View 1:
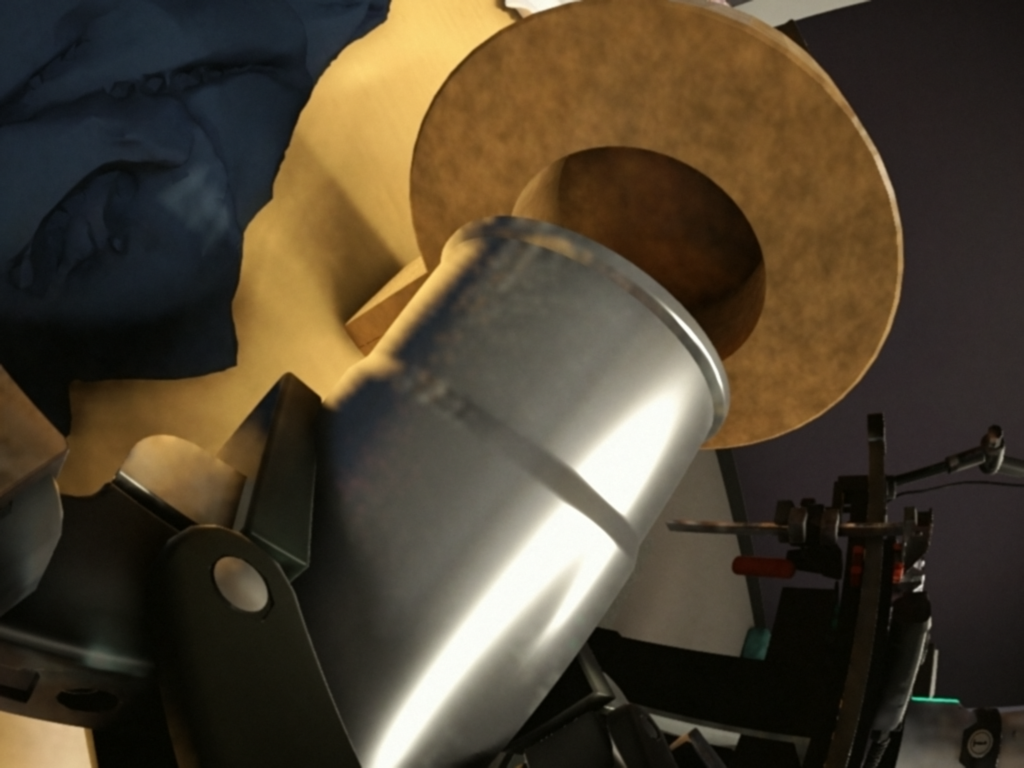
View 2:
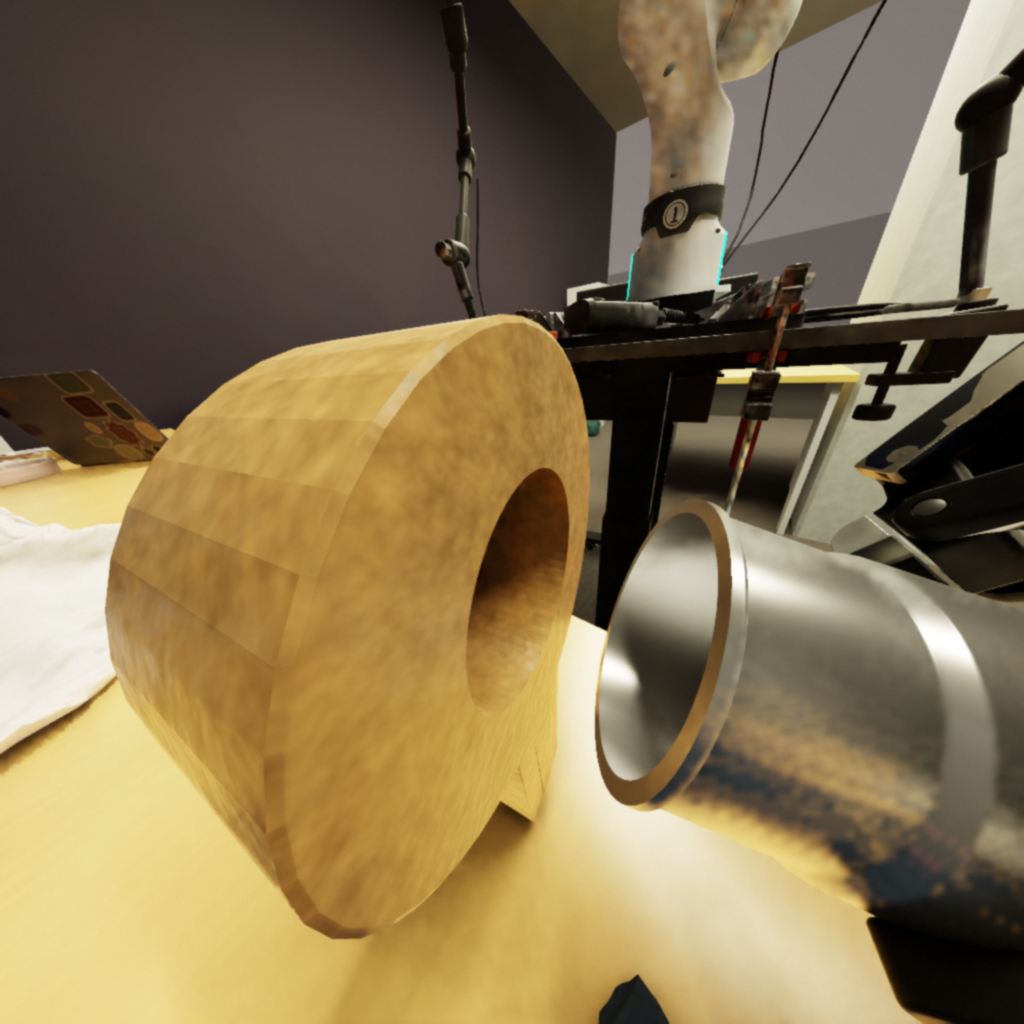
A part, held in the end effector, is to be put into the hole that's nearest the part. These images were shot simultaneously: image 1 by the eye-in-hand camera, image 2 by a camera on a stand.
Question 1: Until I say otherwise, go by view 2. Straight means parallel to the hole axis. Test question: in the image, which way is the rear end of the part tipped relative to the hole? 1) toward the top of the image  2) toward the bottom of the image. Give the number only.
2
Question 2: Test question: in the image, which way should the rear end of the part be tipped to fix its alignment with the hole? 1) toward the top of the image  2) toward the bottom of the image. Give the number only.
1
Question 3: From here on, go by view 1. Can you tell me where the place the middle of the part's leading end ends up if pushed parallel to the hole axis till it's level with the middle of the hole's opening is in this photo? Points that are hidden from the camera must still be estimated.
(619, 269)
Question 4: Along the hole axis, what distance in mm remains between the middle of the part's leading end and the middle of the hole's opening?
25.8 mm
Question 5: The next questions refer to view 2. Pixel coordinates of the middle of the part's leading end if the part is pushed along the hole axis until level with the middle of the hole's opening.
(530, 595)
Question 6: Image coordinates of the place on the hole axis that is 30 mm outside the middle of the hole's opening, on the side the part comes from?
(666, 621)
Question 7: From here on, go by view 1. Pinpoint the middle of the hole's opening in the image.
(629, 276)
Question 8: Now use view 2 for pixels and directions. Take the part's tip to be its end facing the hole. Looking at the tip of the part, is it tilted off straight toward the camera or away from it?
Toward
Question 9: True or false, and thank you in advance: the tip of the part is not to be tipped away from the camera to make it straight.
False
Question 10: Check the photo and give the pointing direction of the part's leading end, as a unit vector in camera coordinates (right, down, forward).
[-0.93, -0.33, 0.17]
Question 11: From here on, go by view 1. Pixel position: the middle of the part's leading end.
(576, 345)
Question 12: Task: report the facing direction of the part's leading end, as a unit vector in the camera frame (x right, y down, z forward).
[0.56, -0.77, 0.30]
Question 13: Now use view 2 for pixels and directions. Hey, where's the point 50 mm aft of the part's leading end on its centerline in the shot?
(917, 736)
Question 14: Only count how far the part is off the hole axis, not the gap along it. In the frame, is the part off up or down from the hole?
down
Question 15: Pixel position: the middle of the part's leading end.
(642, 627)
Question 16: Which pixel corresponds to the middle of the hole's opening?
(534, 584)
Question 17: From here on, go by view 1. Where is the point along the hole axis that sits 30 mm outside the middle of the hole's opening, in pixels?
(581, 368)
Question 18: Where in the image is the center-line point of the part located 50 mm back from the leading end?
(406, 585)
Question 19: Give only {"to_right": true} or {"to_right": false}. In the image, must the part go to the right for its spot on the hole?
{"to_right": true}
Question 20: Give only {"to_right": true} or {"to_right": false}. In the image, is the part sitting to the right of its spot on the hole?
{"to_right": false}
